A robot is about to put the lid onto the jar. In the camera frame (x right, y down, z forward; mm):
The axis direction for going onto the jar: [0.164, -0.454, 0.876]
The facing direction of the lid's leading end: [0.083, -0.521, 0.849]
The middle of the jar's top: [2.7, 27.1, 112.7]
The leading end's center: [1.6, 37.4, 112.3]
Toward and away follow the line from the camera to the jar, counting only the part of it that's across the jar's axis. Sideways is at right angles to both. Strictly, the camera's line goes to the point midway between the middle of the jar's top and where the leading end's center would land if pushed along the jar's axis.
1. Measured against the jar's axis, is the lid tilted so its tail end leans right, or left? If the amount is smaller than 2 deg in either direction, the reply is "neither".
right
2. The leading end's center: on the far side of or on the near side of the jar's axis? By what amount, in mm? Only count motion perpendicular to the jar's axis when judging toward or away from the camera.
9 mm to the far side
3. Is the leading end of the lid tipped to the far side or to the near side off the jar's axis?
near side
